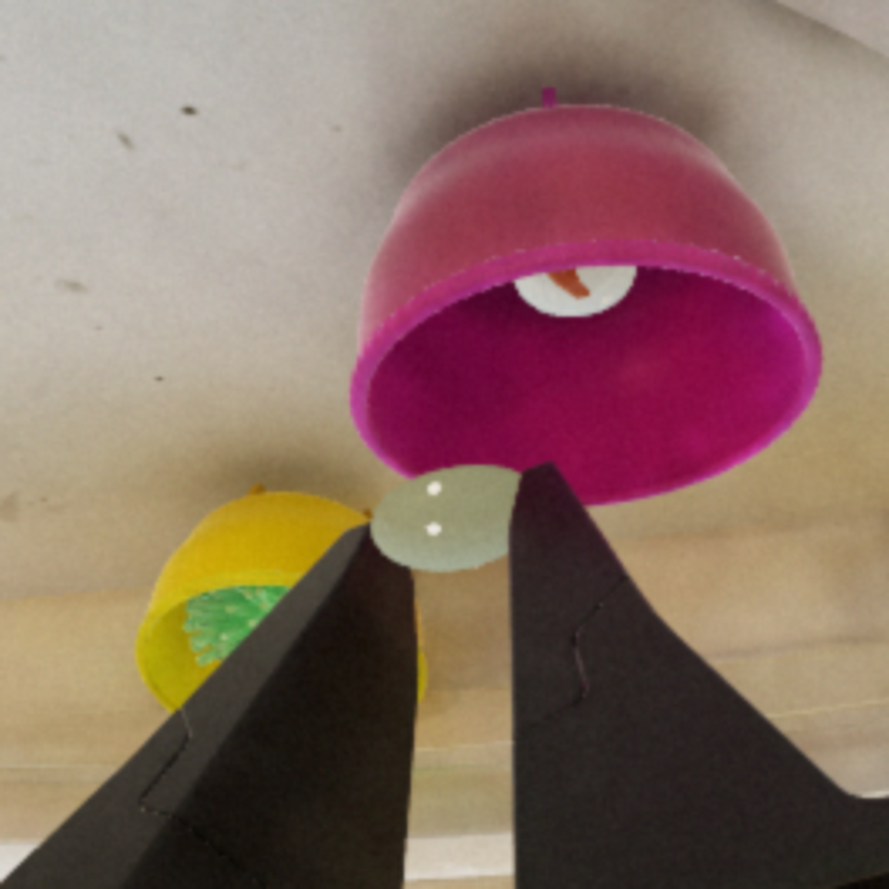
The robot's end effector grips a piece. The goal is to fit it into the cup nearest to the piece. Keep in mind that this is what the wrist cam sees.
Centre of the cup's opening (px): [589, 406]
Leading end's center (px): [452, 495]
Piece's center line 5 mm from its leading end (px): [459, 534]
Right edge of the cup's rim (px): [803, 390]
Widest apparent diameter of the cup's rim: 440 px
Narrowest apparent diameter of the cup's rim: 232 px
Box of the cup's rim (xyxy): [366, 269, 805, 504]
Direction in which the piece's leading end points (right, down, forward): [-0.17, -0.89, 0.41]
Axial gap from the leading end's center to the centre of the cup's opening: 11.1 mm
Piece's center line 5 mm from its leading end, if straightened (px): [453, 534]
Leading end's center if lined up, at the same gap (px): [599, 487]
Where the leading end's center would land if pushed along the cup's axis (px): [448, 414]

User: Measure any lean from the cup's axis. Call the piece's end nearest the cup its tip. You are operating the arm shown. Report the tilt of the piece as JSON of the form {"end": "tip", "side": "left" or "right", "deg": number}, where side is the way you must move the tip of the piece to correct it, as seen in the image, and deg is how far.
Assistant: {"end": "tip", "side": "right", "deg": 8}

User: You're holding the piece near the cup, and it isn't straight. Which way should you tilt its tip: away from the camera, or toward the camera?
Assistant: away

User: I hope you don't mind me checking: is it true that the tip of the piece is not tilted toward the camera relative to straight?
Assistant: No

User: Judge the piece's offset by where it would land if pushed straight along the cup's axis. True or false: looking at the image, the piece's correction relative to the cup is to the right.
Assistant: True

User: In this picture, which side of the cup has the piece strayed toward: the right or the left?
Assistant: It has strayed toward the left.
